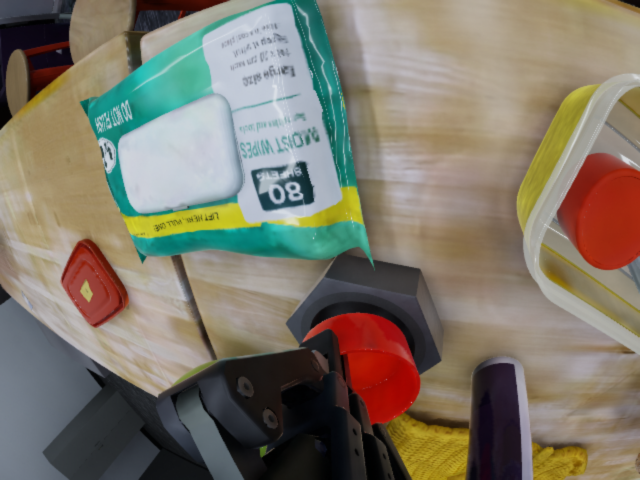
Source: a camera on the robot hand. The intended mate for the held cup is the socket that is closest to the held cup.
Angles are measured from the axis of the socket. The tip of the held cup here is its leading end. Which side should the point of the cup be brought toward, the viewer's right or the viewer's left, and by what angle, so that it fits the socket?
The viewer's right, 18°
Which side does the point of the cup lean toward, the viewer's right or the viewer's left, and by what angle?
The viewer's left, 18°
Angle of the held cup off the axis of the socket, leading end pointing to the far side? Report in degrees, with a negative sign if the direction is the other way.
9
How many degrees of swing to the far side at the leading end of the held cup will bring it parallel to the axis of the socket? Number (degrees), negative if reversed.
-9
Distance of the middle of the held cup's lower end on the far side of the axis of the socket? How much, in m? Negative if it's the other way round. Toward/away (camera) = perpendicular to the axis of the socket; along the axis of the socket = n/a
-0.009
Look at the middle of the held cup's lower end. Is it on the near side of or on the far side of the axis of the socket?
Near side
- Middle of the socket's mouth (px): (360, 344)
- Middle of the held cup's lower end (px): (353, 354)
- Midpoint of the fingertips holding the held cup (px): (321, 347)
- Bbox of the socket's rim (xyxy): [310, 301, 415, 378]
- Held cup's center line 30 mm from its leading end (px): (357, 388)
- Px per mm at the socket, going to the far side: 0.9
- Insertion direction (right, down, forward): [0.34, -0.44, 0.83]
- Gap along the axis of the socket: 0.019 m
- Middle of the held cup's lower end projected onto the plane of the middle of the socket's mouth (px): (360, 335)
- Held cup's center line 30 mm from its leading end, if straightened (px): (339, 389)
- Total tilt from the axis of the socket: 20 degrees
